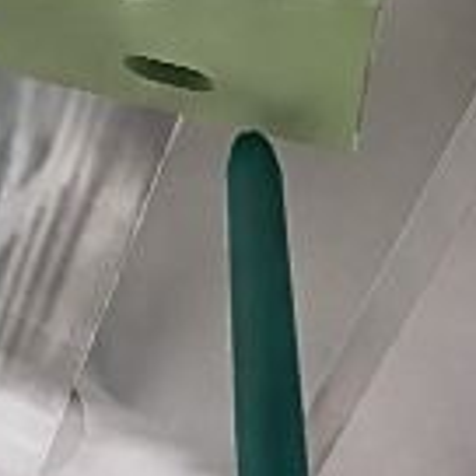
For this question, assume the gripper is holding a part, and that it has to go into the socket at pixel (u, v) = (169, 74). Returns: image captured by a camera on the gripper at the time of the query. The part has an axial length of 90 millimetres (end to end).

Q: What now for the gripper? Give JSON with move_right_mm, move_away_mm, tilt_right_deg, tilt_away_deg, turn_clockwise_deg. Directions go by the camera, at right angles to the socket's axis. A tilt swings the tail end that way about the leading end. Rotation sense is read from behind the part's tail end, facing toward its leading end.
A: {"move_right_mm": -7.7, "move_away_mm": -2.8, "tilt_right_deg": -14, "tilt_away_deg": 2, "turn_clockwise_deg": 0}
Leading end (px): [250, 135]
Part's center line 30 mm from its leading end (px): [272, 466]
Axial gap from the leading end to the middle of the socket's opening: 1.9 mm
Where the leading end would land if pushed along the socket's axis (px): [254, 112]
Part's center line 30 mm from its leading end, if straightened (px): [198, 460]
